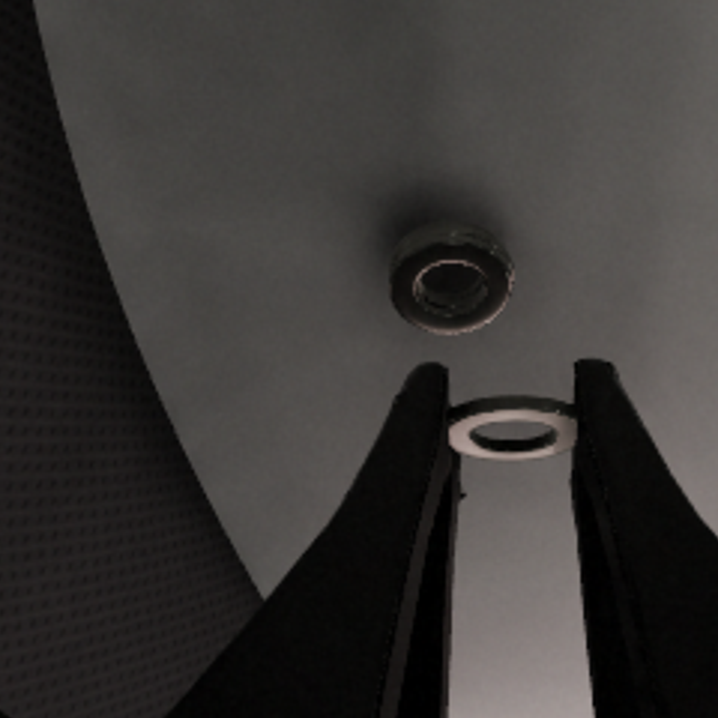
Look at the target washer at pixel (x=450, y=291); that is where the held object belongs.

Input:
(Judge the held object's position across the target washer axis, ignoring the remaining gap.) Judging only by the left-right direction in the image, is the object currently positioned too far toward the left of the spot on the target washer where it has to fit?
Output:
No
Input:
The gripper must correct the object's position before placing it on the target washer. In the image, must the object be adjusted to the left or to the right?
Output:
To the left
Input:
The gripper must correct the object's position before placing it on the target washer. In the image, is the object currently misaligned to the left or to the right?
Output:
To the right
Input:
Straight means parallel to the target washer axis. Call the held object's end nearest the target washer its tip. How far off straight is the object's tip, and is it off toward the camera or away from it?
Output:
17°, toward the camera
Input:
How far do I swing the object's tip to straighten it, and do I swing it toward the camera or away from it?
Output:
17°, away from the camera
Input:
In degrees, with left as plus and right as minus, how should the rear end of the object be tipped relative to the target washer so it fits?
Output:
-7°
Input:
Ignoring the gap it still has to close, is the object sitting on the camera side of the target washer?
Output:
No
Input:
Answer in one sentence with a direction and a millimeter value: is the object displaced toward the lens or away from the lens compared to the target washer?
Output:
It is displaced 2 mm away from the lens.
